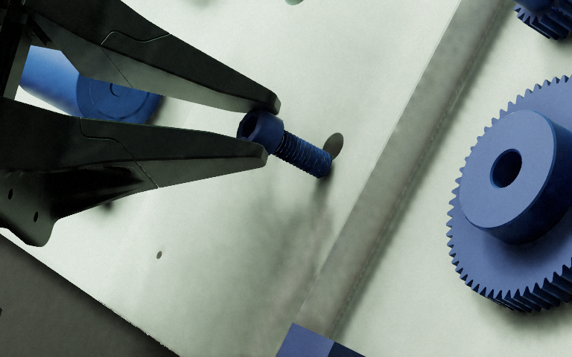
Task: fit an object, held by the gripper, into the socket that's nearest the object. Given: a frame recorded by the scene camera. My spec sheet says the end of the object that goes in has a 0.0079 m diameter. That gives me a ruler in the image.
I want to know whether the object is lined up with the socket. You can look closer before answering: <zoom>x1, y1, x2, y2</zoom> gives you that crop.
<zoom>250, 100, 380, 230</zoom>
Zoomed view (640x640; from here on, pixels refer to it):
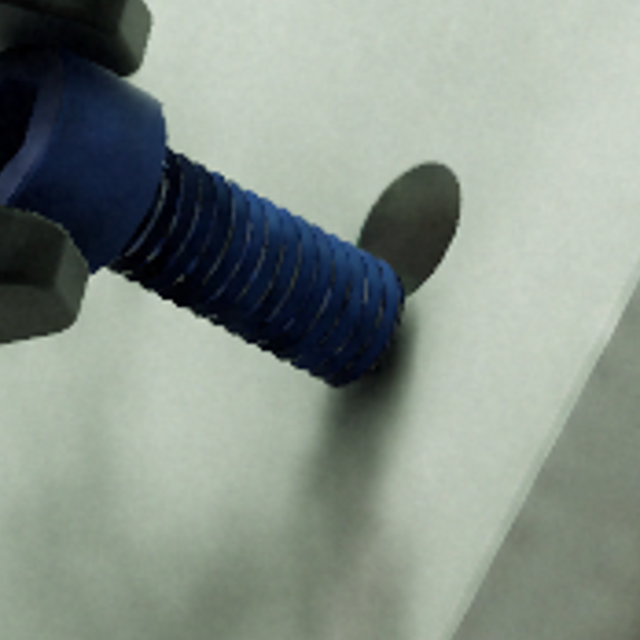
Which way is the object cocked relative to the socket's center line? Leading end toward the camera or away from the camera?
toward
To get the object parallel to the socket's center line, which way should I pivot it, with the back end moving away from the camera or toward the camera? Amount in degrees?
toward, 2°
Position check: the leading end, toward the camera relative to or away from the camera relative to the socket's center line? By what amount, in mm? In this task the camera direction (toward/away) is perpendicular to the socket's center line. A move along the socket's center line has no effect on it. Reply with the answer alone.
toward, 2 mm
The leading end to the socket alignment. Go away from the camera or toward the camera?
away
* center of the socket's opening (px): [405, 233]
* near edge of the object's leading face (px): [396, 344]
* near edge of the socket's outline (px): [443, 253]
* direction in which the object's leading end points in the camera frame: [0.76, 0.40, 0.51]
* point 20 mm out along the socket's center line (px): [152, 92]
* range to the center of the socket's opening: 61.4 cm
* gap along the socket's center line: 1 mm
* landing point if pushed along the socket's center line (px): [376, 333]
